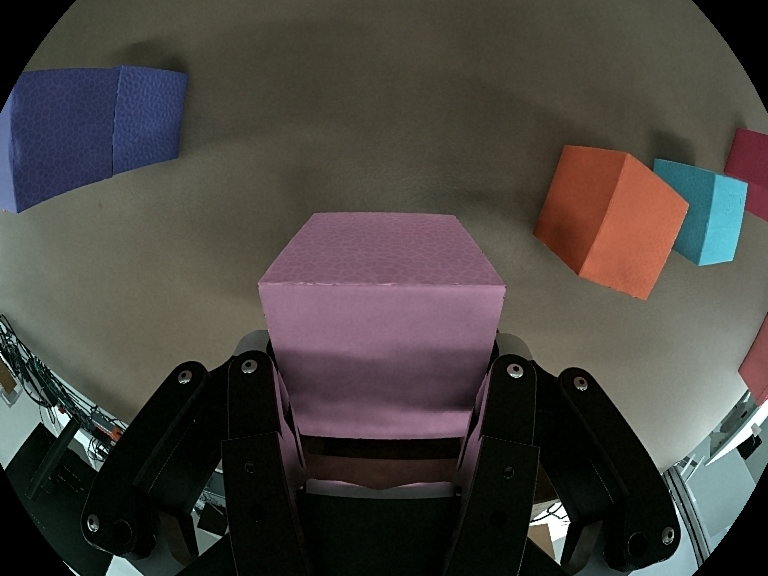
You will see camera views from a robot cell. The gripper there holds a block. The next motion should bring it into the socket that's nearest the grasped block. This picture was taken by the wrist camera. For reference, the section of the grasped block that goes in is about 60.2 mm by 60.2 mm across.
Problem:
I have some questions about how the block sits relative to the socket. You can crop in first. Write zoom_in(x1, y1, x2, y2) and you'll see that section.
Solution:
zoom_in(200, 190, 550, 540)
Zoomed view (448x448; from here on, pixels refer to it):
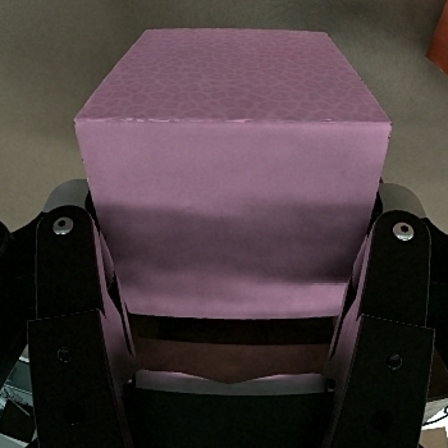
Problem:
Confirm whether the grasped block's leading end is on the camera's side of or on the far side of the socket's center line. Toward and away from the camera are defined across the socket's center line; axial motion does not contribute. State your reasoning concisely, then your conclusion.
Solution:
Leading end at (234, 244), socket at (248, 262)
Gap along the axis ≈ 2.5 mm
Pushed straight in, it lands at (234, 249)
Its miss has a component of 13.6 px away from the camera
Scale that way ≈ 2.25 px/mm
Offset = 13.6 / 2.25 = 6.0 mm
=> far side
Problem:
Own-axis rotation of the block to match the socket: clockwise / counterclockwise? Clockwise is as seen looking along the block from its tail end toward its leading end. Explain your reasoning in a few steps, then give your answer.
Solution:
Across its leading end, its midline runs from (146, 240) to (323, 243)
Matched to the socket, that would run from (146, 238) to (324, 245)
So it's rolled about 2° counterclockwise
=> clockwise
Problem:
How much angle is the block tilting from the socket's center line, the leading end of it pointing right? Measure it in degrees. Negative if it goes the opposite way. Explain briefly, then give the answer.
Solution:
Leading end at (234, 244)
50 mm back along its center line: (236, 110)
If it were straight, that would be at (233, 108)
The difference has a component of 3.2 px right
At about 3.94 px/mm, that's 3.2 / 3.94 = 0.8 mm
Its tail end leans asin(0.8 / 50) = 1° that way, so its leading end points left
=> -1
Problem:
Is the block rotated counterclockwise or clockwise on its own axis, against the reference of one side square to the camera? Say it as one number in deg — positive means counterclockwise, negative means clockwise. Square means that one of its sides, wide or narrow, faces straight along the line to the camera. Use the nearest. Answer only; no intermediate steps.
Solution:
0
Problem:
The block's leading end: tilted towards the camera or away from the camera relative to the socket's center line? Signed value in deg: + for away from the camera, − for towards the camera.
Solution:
1
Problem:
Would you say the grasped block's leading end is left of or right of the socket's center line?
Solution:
left
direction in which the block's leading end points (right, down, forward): [-0.01, 0.86, 0.51]
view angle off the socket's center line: 40 degrees
